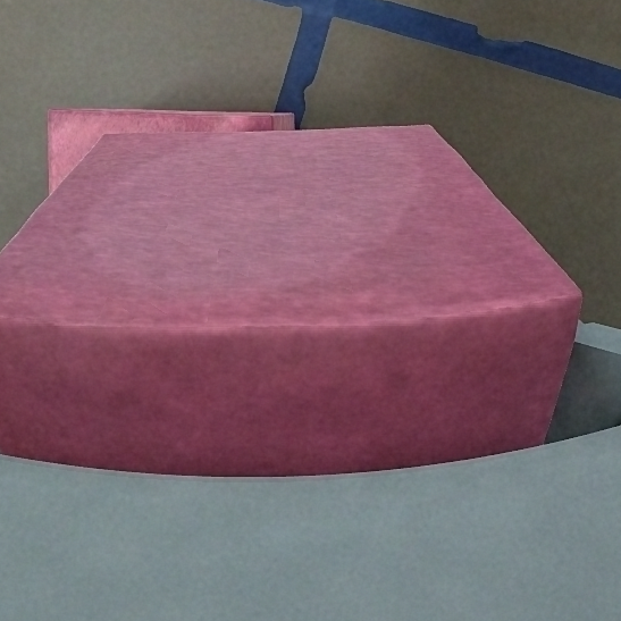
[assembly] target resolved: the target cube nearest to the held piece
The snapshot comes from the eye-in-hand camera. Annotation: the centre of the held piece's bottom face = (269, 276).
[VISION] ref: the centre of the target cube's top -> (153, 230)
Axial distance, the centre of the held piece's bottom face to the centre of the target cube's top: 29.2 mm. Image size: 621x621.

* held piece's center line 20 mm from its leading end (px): (269, 337)
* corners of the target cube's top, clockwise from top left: (46, 108), (274, 112), (273, 350), (53, 325)
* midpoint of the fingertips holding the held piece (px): (269, 343)
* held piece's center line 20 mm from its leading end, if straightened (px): (251, 311)
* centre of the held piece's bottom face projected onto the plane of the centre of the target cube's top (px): (286, 241)
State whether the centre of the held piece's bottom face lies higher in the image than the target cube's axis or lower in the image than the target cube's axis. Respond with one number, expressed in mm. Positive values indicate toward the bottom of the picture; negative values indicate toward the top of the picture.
1.1
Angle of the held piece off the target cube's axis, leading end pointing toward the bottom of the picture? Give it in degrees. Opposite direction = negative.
-14
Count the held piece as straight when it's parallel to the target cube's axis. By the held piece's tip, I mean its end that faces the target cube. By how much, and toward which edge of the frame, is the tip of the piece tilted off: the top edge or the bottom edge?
14° toward the top edge
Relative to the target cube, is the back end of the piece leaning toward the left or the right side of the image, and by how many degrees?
Toward the right side, 8 degrees
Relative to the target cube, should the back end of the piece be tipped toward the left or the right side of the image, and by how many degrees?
Toward the left side, 8 degrees
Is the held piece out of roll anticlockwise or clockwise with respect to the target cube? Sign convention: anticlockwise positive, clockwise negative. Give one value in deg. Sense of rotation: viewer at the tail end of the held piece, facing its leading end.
1
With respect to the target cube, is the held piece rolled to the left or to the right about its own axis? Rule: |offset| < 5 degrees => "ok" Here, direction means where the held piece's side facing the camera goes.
ok
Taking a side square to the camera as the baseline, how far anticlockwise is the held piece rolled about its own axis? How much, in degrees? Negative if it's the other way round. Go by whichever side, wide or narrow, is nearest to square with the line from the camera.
2
